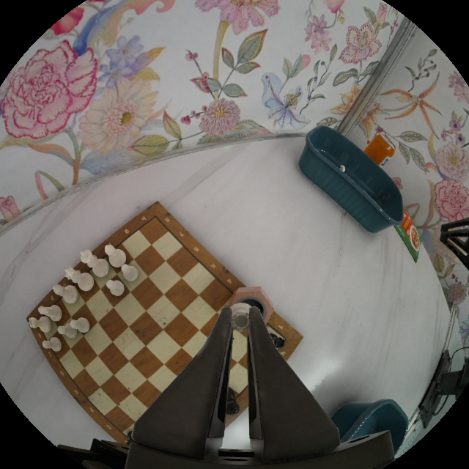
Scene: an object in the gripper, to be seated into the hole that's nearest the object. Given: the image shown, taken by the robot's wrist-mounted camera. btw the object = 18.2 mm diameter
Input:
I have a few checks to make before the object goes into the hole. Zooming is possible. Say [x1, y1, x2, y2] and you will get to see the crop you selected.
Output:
[180, 250, 300, 370]
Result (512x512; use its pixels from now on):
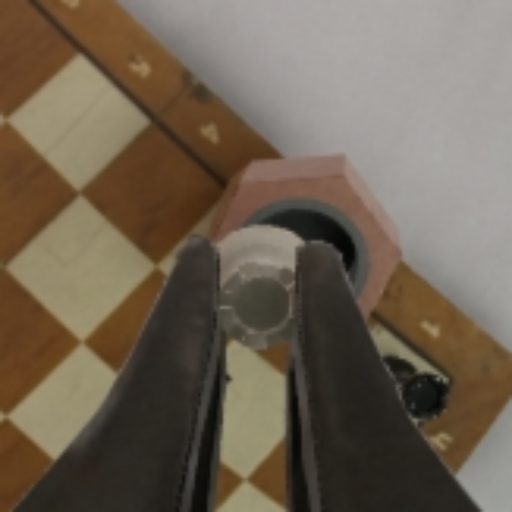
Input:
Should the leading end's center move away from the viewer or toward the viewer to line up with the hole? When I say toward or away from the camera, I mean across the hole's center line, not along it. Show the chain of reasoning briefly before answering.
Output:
Leading end at (261, 283), hole at (298, 264)
Gap along the axis ≈ 36.0 mm
Pushed straight in, it lands at (281, 219)
Its miss has a component of 40.0 px toward the viewer
Scale that way ≈ 4.81 px/mm
Offset = 40.0 / 4.81 = 8.3 mm
Answer: away
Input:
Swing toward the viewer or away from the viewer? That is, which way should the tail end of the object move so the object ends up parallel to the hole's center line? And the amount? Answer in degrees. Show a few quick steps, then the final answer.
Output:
If it were straight, the object would be seen about 21° from end-on
It's seen about 6° from end-on
Its tail end leans 21 - 6 = 15° toward the viewer, so its leading end points away from the viewer
Answer: away, 15 degrees
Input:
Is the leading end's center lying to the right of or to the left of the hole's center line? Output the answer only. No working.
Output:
left
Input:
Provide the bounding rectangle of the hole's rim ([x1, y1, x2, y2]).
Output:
[240, 209, 357, 316]
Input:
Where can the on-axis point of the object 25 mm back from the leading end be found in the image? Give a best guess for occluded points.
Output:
(261, 304)
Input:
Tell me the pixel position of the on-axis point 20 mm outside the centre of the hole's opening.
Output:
(291, 301)
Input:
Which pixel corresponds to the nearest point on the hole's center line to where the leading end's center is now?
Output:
(283, 338)
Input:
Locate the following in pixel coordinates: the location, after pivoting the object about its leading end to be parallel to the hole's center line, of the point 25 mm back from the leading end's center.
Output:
(239, 352)
